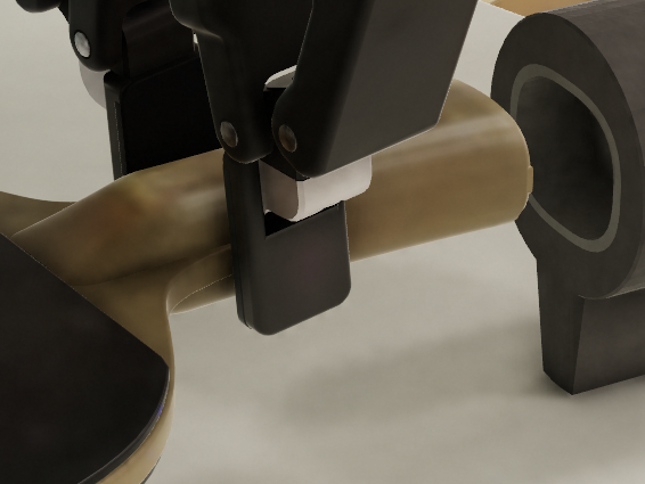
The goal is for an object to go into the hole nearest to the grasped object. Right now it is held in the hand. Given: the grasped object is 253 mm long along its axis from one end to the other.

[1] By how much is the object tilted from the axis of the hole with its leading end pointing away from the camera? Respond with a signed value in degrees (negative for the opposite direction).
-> 7
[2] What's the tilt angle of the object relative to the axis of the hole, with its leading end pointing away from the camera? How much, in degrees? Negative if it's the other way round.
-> 7
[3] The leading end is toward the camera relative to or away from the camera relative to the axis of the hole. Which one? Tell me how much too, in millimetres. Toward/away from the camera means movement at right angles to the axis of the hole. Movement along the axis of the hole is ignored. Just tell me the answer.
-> toward, 14.8 mm
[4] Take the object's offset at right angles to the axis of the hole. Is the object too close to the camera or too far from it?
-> Too close
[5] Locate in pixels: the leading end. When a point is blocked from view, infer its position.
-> (483, 147)
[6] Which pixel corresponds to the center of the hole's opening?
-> (563, 157)
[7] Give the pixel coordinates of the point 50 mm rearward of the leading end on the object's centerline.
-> (270, 210)
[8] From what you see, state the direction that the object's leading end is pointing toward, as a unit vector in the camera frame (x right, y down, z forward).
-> [0.84, -0.26, 0.48]
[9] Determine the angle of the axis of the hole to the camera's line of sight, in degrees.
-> 61°
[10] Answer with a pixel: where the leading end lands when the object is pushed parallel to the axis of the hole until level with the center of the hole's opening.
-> (592, 121)
